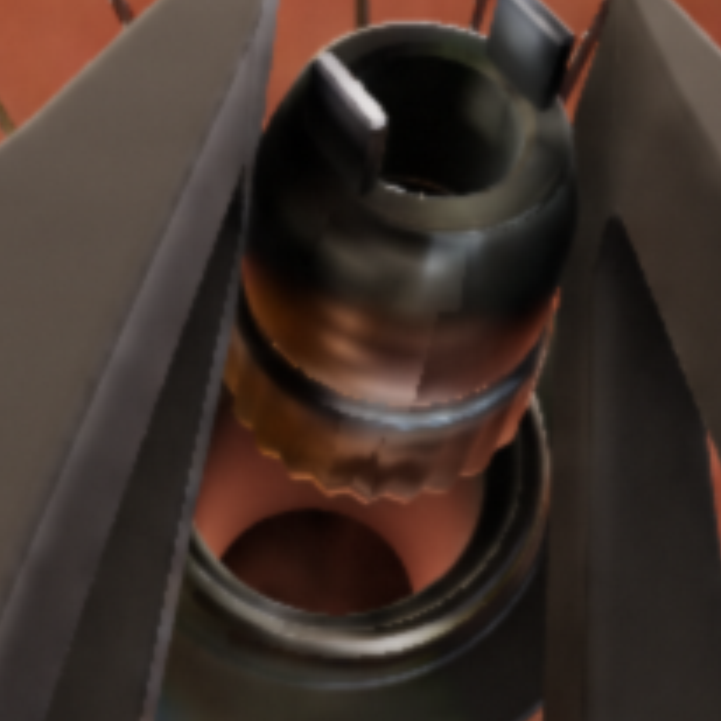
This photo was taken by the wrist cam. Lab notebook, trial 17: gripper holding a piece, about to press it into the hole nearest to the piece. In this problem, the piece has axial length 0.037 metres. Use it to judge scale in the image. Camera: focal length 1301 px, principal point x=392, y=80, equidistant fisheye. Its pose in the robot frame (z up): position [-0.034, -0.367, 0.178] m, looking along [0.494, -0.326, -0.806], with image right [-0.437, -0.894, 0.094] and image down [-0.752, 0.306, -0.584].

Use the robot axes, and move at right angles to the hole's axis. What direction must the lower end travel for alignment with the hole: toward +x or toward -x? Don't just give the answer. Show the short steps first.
Move to the right ≈ -1.7 mm, along [-0.58, -0.81, 0.00]
Move further from the camera ≈ 0.0 mm, along [0.81, -0.58, 0.00]
x: -1.7 × -0.58 + 0.0 × 0.81 = 1.0 mm
Answer: +x
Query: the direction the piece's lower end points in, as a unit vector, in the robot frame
[-0.11, 0.09, -0.99]
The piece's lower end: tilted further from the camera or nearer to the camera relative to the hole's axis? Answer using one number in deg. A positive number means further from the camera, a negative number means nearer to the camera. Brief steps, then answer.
Lower end at x=372, y=379
30 mm back along its center line: x=429, y=127
If it were straight, that would be at x=414, y=181
The difference has a component of 58.7 px further from the camera
At about 14.09 px/mm, that's 58.7 / 14.09 = 4.2 mm
Its top leans asin(4.2 / 30) = 8° that way, so its lower end points nearer to the camera
Answer: -8
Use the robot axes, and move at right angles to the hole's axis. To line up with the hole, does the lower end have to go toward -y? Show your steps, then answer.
Move to the right ≈ -1.7 mm, along [-0.58, -0.81, 0.00]
Move further from the camera ≈ 0.0 mm, along [0.81, -0.58, 0.00]
y: -1.7 × -0.81 + 0.0 × -0.58 = 1.4 mm
Answer: No
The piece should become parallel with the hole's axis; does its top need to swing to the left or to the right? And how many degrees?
Left, 1°
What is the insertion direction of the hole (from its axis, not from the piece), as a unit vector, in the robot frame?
[0.00, 0.00, -1.00]
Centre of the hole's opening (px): x=338, y=446
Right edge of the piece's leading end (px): x=515, y=406
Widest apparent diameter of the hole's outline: 379 px
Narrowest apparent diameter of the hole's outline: 350 px
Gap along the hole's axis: 16.7 mm
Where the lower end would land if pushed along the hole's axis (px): x=357, y=450
